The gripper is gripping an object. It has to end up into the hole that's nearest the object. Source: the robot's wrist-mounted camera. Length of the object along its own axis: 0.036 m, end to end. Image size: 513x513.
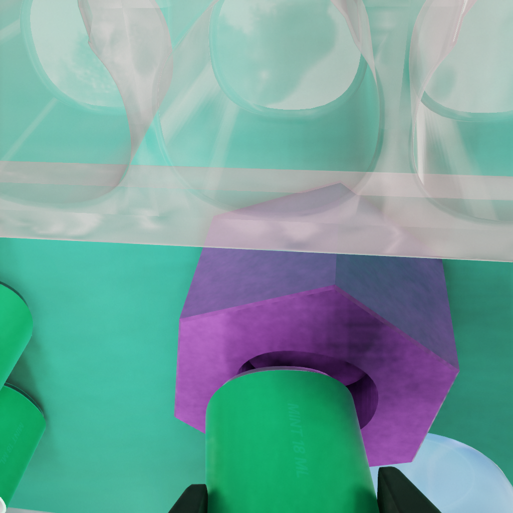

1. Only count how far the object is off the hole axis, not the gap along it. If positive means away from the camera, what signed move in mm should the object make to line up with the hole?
+3 mm

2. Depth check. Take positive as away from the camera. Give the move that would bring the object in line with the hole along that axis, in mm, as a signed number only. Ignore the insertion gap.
+3

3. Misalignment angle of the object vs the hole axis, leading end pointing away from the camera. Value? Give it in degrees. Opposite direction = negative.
1.2

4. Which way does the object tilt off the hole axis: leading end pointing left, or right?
Left

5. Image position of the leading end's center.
(277, 398)

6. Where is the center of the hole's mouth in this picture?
(304, 397)

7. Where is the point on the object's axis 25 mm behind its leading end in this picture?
(290, 509)

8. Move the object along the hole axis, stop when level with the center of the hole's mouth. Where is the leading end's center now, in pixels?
(279, 385)

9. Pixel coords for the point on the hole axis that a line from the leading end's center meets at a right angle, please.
(303, 410)

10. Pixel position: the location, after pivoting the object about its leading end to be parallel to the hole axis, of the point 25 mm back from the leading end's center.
(262, 509)

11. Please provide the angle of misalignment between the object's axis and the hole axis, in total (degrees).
11.5°
